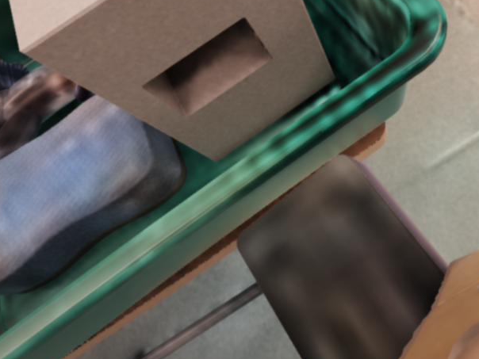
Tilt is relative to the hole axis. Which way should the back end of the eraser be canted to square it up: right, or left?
It should be canted left.
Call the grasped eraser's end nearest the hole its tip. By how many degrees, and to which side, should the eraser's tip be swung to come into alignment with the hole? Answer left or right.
3.1 degrees, right
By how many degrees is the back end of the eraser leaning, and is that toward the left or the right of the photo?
3.1°, toward the right.
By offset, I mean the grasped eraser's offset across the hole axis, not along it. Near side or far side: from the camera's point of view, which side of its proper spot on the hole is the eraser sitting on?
Far side
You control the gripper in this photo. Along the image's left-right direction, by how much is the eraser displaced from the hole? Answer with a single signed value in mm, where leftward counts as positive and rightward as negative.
-5.3 mm
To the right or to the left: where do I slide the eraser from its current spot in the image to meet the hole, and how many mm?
To the left, 5.3 mm
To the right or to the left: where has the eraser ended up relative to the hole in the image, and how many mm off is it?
To the right, 5.3 mm
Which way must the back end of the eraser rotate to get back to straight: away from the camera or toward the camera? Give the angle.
Toward the camera, 7.3°
